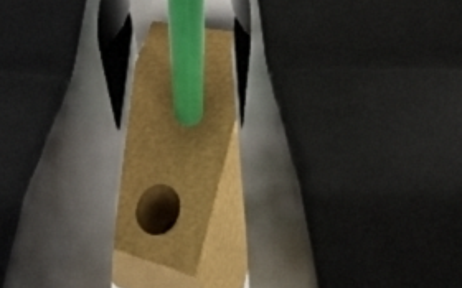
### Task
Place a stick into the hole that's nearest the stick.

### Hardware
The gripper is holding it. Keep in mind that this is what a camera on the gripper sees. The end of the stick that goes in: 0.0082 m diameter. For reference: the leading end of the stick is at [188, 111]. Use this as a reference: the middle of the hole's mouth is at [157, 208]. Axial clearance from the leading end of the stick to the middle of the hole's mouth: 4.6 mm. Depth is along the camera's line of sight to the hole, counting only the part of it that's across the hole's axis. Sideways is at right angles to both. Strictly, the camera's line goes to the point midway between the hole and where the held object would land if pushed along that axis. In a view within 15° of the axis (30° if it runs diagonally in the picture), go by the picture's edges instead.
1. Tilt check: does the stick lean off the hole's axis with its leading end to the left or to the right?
Left

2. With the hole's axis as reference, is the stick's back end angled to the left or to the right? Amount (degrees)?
10° right

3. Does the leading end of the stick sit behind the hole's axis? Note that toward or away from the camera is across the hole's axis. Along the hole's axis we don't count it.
Yes

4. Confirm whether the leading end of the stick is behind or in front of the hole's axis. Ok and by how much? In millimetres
14 mm behind

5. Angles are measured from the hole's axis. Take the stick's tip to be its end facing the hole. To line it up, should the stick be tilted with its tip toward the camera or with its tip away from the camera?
Tilt it 13° with its tip toward the camera.

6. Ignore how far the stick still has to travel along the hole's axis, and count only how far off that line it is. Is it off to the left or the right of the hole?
right

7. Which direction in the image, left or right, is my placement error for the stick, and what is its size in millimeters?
Right, 19 mm
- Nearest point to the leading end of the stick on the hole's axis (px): [152, 200]
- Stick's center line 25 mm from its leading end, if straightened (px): [161, 59]
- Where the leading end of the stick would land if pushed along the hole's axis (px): [192, 119]
